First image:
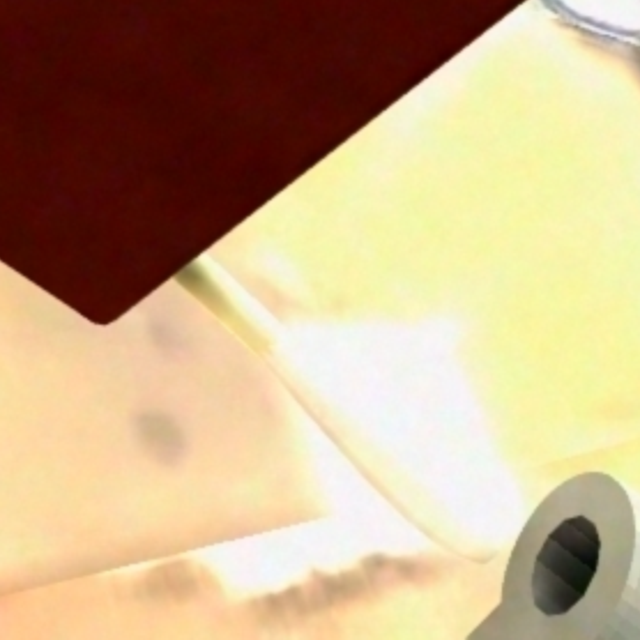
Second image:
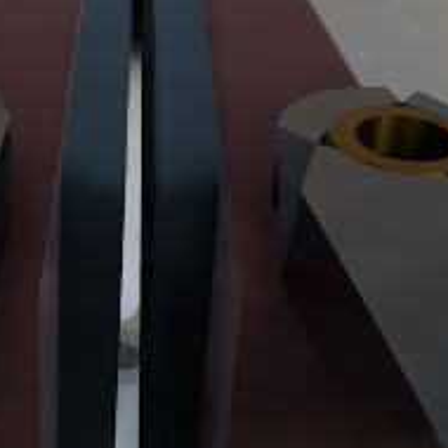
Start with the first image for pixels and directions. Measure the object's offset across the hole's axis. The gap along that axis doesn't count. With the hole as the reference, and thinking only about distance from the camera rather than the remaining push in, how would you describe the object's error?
Further from the camera than the target
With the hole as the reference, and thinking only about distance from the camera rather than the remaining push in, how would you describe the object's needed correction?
Closer to the camera
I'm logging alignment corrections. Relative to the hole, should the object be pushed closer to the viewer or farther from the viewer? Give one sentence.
It should be pushed closer to the viewer.
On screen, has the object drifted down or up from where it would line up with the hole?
Down
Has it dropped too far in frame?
Yes
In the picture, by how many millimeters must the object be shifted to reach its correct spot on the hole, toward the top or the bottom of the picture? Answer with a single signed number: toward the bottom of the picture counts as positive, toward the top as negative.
-1.9 mm
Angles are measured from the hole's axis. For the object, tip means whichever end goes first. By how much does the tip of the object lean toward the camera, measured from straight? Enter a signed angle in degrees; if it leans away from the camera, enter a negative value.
-15°
